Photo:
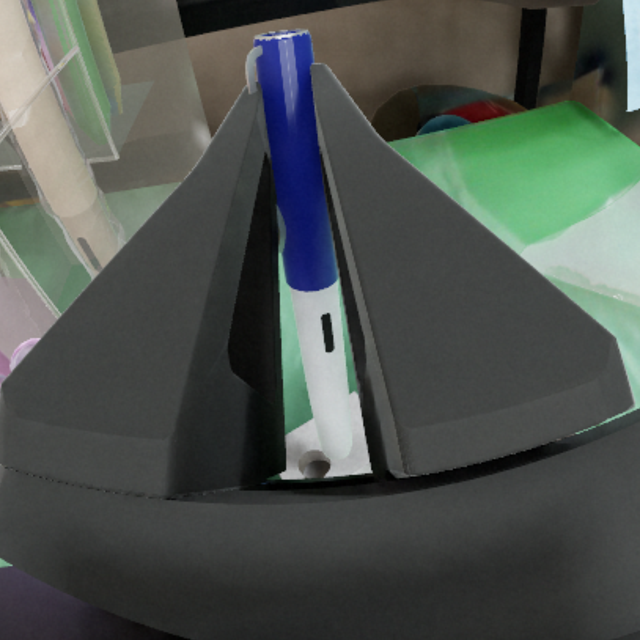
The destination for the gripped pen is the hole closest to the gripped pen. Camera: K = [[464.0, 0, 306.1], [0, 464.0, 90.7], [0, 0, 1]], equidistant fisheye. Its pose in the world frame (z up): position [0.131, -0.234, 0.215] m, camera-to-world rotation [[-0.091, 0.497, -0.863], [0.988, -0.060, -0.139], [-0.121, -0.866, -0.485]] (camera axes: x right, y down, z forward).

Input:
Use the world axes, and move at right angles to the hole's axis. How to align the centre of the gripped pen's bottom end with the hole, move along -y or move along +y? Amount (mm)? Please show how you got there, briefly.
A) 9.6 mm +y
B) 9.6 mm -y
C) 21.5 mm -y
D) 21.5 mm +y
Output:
Move right ≈ -9.2 mm, along [-0.38, 0.93, 0.00]
Move to the far side ≈ 2.7 mm, along [-0.93, -0.38, 0.00]
y: -9.2 × 0.93 + 2.7 × -0.38 = -9.6 mm
Answer: B
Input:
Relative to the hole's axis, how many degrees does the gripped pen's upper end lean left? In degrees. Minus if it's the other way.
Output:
-5
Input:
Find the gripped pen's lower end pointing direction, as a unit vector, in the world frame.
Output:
[0.28, 0.02, -0.96]
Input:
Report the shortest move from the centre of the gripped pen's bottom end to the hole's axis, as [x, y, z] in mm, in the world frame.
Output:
[1.0, -9.6, 0.0]
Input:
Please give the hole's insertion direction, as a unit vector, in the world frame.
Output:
[0.00, 0.00, -1.00]
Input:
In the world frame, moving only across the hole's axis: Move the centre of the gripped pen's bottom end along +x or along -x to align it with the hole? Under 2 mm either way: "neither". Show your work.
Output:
Move right ≈ -9.2 mm, along [-0.38, 0.93, 0.00]
Move to the far side ≈ 2.7 mm, along [-0.93, -0.38, 0.00]
x: -9.2 × -0.38 + 2.7 × -0.93 = 1.0 mm
Answer: neither
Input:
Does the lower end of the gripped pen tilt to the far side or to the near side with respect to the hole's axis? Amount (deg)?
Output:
Near side, 15°
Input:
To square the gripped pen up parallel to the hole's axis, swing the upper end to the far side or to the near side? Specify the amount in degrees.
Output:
Near side, 15°
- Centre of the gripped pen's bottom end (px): (337, 451)
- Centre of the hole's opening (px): (314, 464)
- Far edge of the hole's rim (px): (309, 450)
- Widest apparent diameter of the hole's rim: 33 px
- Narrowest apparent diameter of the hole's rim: 28 px
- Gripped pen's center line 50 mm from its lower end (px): (323, 359)
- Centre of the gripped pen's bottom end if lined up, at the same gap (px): (309, 452)
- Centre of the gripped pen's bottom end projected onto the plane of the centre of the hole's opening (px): (340, 462)
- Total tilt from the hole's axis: 16°
